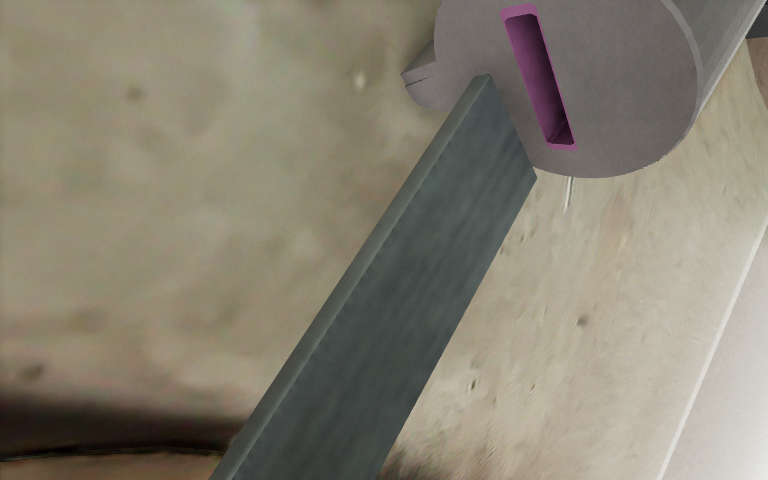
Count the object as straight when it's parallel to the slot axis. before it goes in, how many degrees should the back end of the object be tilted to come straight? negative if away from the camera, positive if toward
-2.3°
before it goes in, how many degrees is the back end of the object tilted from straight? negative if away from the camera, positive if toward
+2.3°
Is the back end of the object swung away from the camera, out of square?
No
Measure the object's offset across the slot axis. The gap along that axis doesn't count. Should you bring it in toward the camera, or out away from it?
In toward the camera
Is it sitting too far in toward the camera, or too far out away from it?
Too far out away from it
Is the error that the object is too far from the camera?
Yes
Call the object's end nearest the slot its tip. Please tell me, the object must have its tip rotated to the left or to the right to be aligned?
To the right.
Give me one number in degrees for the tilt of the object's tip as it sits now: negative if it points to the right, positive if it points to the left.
+5.0°
